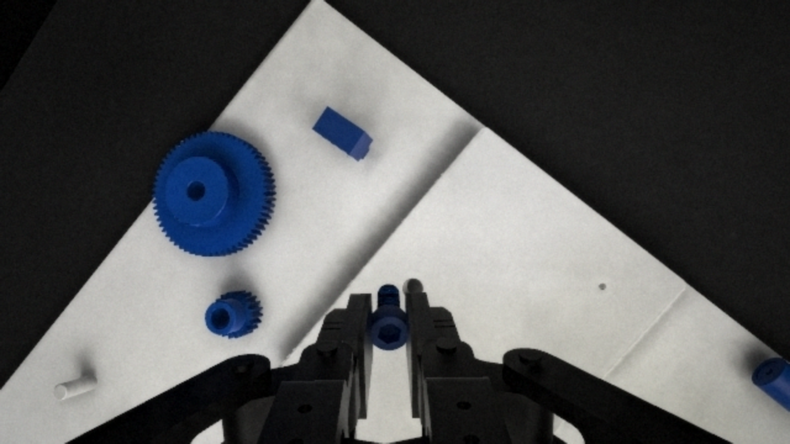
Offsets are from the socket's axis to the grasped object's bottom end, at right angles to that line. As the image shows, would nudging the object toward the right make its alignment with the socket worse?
No
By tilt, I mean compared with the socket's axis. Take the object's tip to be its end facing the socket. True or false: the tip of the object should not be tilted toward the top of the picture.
True
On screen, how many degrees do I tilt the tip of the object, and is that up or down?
22°, down
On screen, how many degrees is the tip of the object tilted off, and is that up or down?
22°, up
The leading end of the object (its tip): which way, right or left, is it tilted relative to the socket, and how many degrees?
Left, 11°
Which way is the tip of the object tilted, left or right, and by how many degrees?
Left, 11 degrees
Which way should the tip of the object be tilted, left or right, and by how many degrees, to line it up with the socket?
Right, 11 degrees
